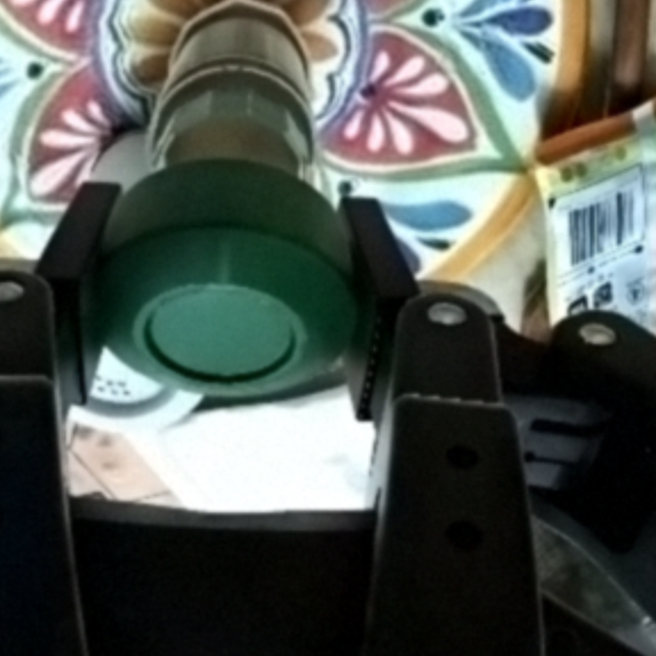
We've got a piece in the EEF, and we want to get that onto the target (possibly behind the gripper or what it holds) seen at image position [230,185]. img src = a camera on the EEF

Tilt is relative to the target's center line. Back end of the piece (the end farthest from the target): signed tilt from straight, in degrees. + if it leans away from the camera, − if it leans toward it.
13°
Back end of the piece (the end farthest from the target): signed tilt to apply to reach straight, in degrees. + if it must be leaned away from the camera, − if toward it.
-13°
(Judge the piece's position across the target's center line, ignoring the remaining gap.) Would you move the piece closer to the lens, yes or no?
No
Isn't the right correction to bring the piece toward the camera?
No
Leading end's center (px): (226, 252)
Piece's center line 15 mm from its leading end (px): (221, 323)
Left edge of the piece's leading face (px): (106, 242)
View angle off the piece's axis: 45 degrees
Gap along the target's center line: 0.0355 m
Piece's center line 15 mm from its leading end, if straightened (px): (222, 306)
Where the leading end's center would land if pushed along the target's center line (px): (232, 162)
